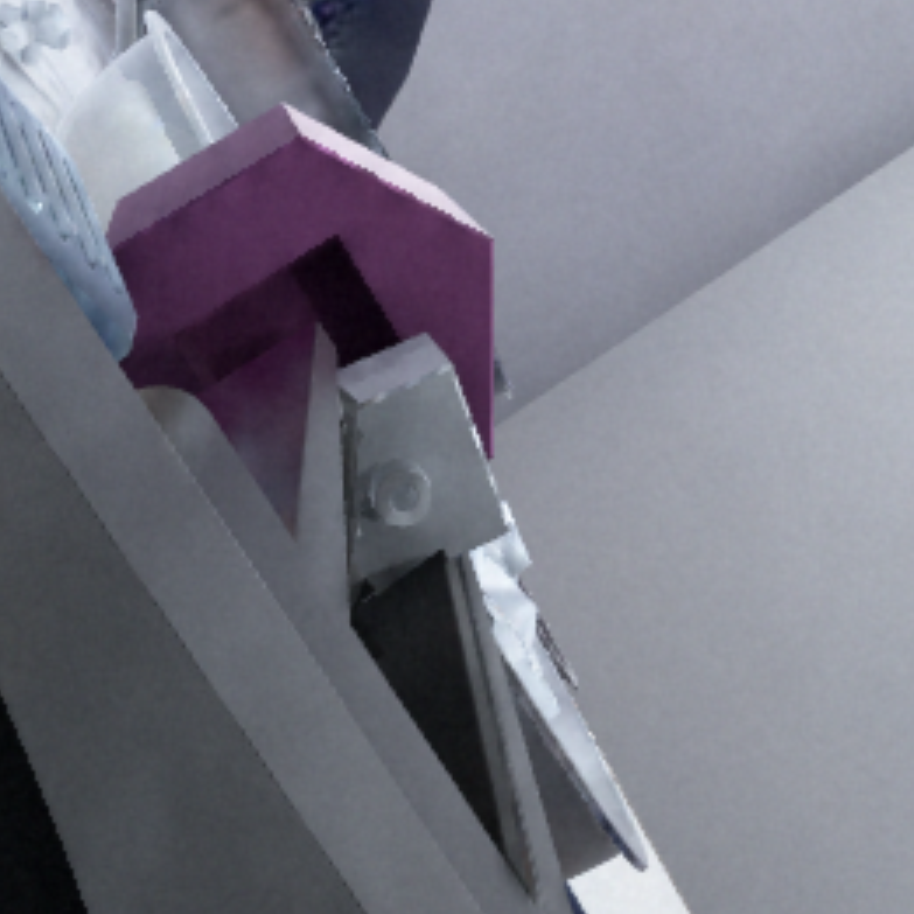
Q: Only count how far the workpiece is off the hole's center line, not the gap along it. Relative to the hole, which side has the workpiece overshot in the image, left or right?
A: Right
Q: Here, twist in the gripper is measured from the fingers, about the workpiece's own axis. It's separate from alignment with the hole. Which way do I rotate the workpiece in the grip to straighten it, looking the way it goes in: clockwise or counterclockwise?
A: counterclockwise
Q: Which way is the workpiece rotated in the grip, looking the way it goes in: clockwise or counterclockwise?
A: clockwise
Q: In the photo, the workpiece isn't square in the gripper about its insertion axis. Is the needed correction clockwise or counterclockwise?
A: Counterclockwise
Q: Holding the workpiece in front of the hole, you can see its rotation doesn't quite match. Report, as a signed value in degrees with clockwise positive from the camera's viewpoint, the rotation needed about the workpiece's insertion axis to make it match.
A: -10 degrees
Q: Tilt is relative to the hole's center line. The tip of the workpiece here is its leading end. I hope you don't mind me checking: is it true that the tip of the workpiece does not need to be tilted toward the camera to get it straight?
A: No
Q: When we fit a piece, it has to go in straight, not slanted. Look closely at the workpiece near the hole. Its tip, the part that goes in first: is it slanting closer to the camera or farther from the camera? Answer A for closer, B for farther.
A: B
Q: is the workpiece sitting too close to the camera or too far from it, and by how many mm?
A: too far from the camera, 10 mm
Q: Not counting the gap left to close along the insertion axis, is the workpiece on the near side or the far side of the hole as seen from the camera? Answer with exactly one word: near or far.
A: far
